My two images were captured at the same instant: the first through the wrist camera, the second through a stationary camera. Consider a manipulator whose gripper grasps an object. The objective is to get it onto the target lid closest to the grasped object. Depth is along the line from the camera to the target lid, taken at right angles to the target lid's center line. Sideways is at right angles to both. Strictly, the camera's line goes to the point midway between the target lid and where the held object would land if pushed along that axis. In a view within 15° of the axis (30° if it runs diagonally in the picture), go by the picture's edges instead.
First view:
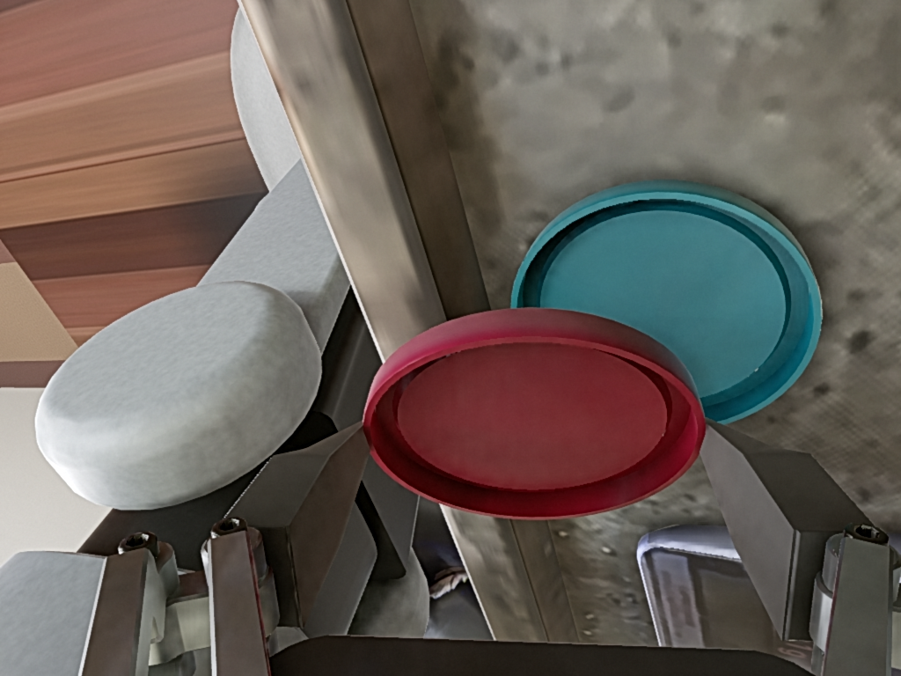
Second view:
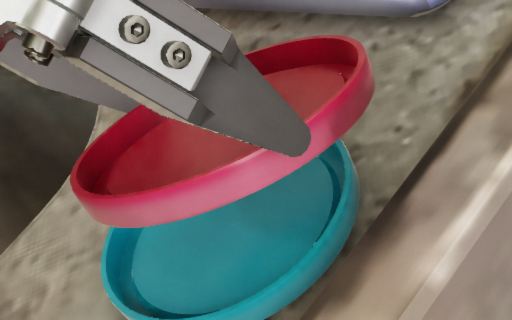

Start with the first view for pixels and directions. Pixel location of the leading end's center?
[528, 415]
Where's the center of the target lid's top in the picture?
[654, 327]
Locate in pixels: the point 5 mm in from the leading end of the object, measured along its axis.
[529, 432]
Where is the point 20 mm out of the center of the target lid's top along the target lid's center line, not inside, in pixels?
[650, 374]
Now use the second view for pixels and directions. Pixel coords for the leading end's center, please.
[229, 141]
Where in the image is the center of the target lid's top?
[221, 212]
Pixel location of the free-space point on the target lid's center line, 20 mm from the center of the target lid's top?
[189, 164]
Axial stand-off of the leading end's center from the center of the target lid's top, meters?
0.0360 m
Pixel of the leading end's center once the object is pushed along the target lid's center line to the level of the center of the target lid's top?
[288, 233]
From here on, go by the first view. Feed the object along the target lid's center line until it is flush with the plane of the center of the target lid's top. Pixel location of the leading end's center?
[553, 329]
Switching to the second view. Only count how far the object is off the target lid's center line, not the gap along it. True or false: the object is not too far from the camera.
True
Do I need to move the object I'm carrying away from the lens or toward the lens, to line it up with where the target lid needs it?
I need to move it away from the lens.
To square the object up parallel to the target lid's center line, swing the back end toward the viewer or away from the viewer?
toward
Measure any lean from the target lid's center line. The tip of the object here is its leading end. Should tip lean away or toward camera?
away
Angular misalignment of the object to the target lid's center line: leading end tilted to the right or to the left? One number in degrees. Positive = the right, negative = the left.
-7.1
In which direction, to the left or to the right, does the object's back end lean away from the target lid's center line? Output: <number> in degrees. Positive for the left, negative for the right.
-7.1
